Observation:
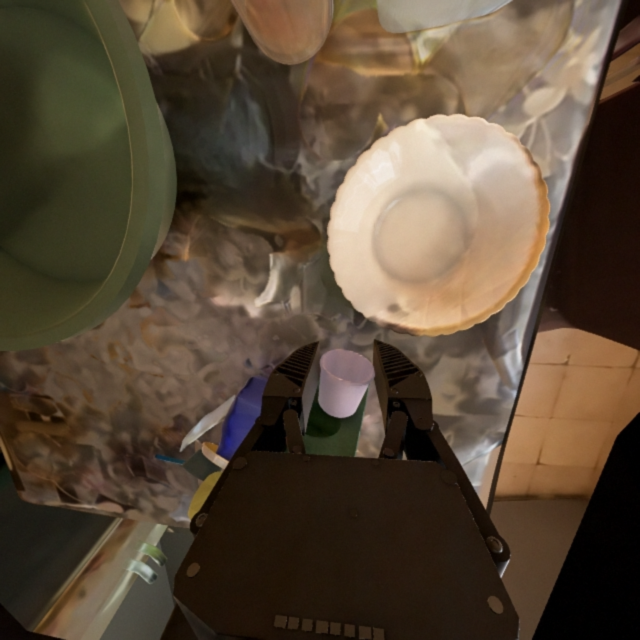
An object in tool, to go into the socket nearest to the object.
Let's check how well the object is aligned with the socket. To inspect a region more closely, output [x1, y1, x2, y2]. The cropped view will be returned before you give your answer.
[250, 310, 410, 470]
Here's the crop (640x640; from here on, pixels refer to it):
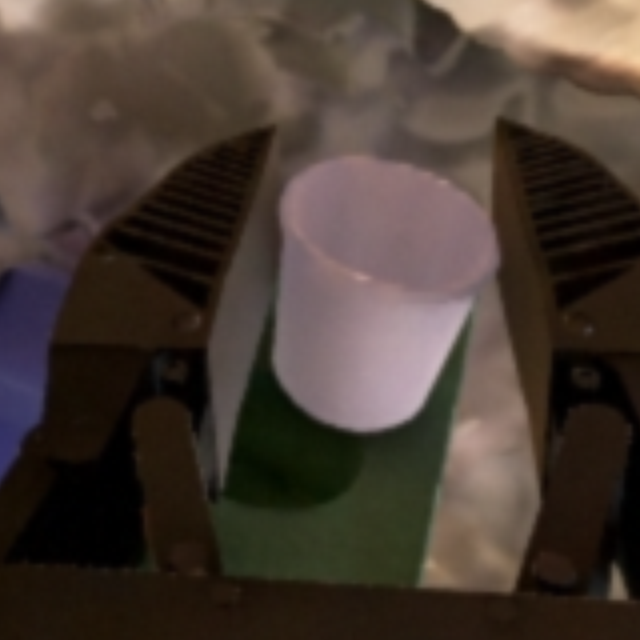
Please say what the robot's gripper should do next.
Tilt the object's back end 8.2 deg farther from the camera, pivoting on its leading end. Shift the object 12.9 mm left and 18.7 mm closer to the camera. Then slide it straight in.
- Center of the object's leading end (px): x=348, y=375
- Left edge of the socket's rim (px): x=162, y=403
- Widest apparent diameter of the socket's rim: 209 px
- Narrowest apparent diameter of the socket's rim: 134 px
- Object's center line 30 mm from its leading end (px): x=382, y=253
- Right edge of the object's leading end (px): x=423, y=397
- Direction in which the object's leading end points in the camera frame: [-0.18, 0.88, 0.44]
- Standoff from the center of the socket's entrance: 4.0 mm
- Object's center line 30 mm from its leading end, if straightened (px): x=384, y=241
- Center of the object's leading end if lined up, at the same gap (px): x=266, y=414
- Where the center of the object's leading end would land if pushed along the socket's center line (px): x=343, y=393
